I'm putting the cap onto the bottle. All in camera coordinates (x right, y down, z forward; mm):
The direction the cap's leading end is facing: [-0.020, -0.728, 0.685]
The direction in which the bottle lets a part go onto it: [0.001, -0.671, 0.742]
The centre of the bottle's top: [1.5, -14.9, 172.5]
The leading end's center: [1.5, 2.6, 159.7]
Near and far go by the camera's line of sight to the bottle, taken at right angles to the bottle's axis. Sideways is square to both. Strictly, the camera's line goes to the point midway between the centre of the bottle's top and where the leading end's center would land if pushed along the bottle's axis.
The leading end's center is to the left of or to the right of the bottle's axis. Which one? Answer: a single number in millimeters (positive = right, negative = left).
-0.1
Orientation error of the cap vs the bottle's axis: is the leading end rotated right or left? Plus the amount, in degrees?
Left, 1.1 degrees
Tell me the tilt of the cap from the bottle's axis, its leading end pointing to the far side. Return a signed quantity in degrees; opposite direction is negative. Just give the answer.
-4.6
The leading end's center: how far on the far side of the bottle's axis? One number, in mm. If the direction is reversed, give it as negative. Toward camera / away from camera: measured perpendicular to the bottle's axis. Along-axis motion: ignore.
+4.4
